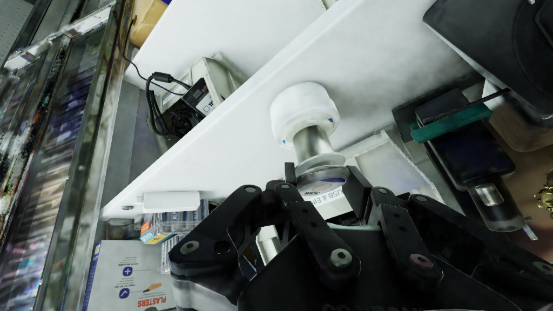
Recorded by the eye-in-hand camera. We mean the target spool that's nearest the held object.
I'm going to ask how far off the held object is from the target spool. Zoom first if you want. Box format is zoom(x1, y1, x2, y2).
zoom(240, 110, 360, 230)
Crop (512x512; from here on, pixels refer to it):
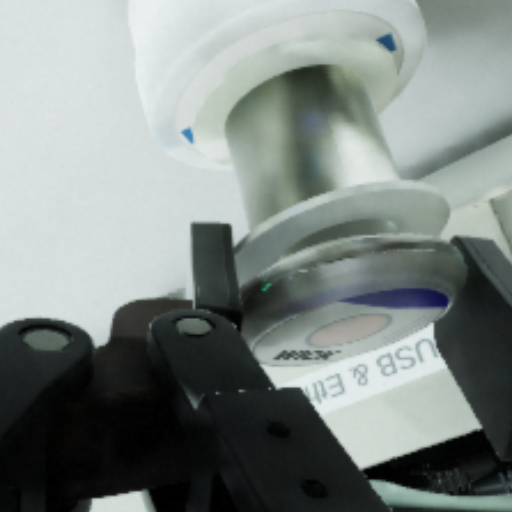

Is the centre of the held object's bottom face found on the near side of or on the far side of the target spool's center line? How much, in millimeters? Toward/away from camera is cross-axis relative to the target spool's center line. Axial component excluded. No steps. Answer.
near side, 6 mm

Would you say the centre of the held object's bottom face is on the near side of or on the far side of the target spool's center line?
near side
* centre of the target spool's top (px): [338, 250]
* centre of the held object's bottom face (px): [329, 270]
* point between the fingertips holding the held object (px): [329, 276]

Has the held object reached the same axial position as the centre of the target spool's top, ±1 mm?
no
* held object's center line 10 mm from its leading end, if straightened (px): [346, 323]
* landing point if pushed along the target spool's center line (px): [321, 243]
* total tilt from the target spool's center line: 0 degrees
